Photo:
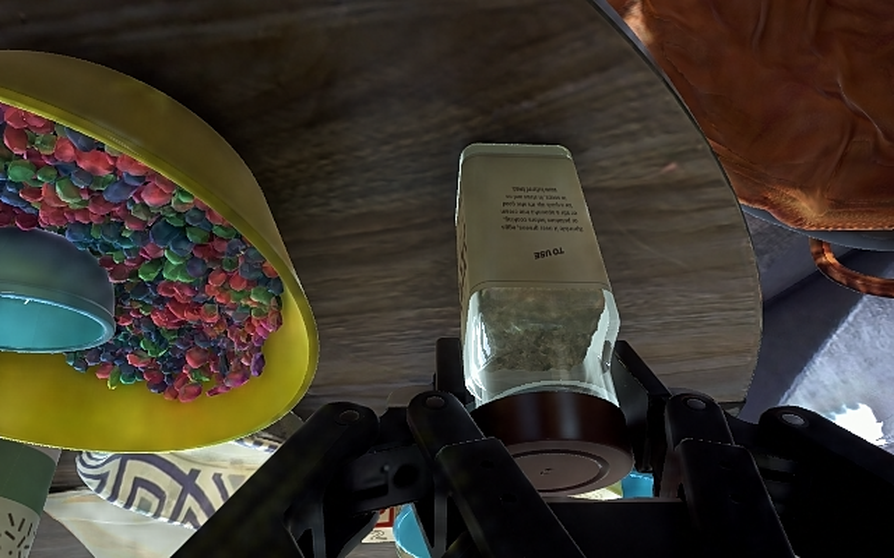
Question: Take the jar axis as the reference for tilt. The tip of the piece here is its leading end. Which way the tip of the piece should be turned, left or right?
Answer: It should be turned to the left.

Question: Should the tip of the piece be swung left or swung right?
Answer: It should be swung left.

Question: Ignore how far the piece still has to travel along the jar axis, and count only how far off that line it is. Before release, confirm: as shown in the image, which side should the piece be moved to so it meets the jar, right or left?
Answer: Right

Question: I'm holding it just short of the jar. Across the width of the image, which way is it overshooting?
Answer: To the left.

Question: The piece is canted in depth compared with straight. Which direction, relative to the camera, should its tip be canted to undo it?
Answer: Away from the camera

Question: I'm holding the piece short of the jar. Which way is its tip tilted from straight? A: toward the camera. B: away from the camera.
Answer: A

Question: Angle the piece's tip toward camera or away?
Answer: away
